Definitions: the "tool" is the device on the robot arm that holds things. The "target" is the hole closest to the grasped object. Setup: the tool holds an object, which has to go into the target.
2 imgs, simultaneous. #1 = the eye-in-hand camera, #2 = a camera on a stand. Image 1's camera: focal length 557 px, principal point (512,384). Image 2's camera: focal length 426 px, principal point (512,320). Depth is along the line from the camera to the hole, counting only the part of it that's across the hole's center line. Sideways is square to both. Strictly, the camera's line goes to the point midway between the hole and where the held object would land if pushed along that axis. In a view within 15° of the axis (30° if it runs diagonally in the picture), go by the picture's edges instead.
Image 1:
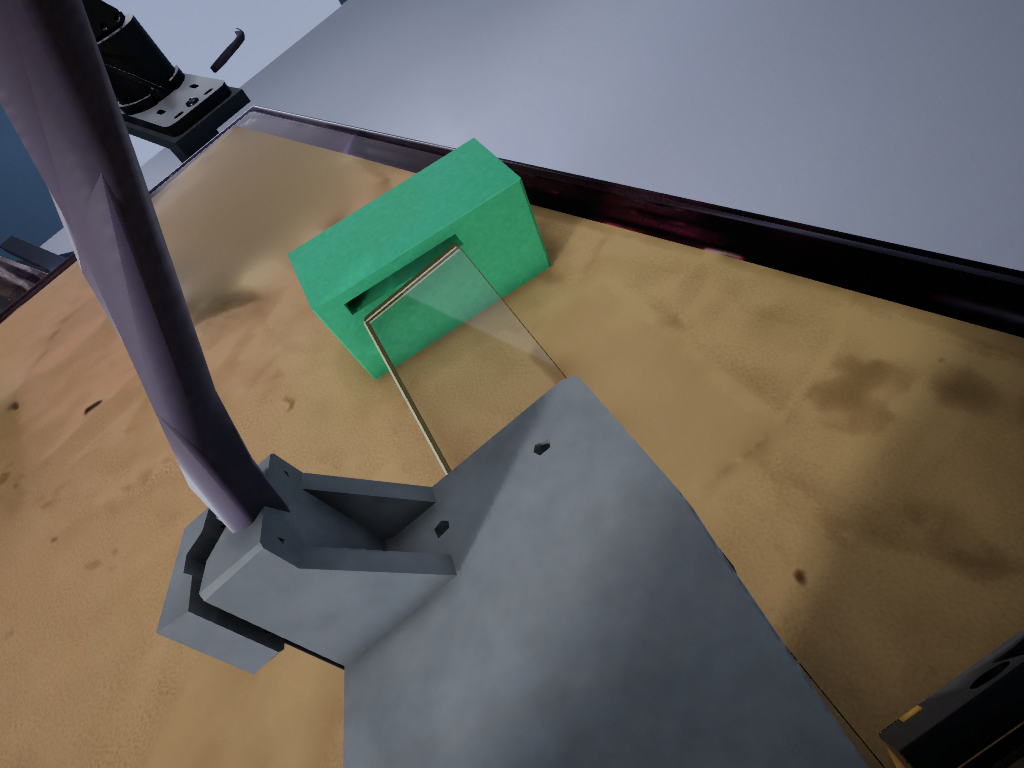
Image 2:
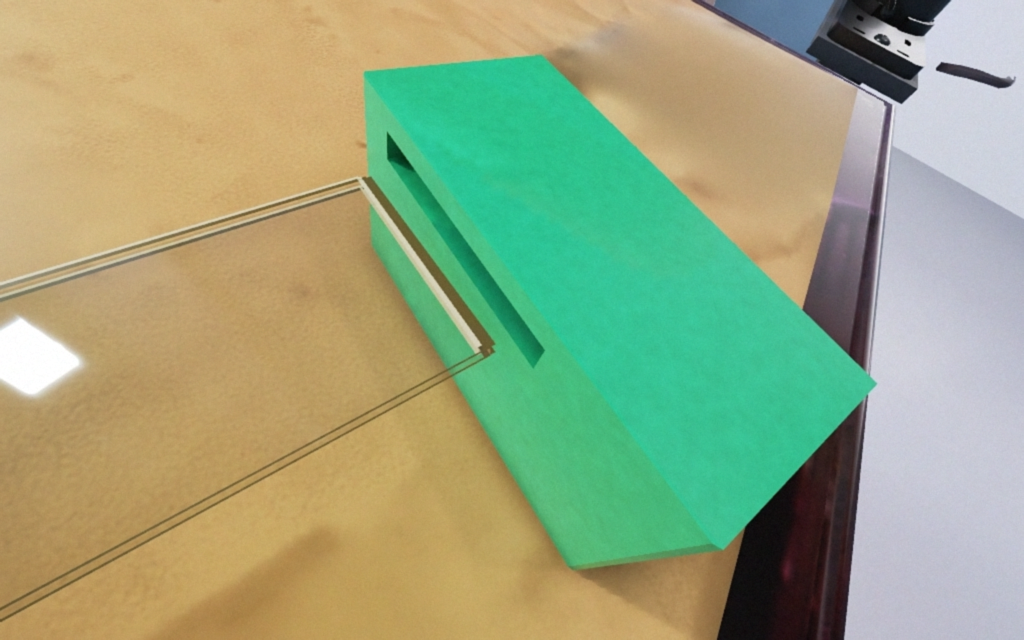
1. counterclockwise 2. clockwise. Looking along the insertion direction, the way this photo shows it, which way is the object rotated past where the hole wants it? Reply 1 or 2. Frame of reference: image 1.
1
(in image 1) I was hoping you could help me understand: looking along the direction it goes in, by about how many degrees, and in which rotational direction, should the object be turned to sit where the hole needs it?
11° clockwise
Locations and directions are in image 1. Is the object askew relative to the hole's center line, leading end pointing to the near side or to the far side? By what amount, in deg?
Near side, 6 deg
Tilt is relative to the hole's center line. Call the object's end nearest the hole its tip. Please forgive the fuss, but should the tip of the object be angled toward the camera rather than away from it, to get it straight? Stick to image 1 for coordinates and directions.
No
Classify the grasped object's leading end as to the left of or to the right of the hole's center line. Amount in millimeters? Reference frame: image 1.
Left, 0.1 mm
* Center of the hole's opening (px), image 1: (404,273)
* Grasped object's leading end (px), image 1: (409,281)
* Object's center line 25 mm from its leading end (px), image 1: (434,318)
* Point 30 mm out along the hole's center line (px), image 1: (431,313)
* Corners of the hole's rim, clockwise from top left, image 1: (343,304), (457,232), (463,244), (352,315)
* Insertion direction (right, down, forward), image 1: [-0.46, -0.63, 0.62]
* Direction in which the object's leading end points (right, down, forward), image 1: [-0.49, -0.69, 0.53]
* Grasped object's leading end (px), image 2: (426,248)
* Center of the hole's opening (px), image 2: (453,239)
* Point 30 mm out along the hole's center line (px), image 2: (285,293)
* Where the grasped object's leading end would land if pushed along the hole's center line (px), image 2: (453,240)
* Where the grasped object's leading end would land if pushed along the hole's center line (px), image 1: (404,274)
